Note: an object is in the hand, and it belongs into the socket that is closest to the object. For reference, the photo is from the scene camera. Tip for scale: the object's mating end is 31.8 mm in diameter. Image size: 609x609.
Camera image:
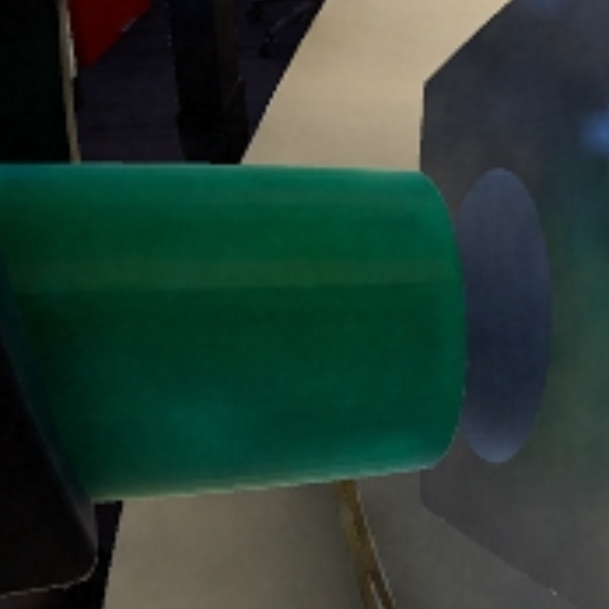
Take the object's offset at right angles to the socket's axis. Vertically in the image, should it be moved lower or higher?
Higher
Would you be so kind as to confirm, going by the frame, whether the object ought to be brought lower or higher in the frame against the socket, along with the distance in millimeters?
Higher, 0.6 mm
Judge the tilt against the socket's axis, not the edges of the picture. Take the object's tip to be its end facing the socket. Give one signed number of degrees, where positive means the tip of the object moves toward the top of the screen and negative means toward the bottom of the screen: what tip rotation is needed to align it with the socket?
-3
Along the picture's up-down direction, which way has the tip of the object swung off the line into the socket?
Upward
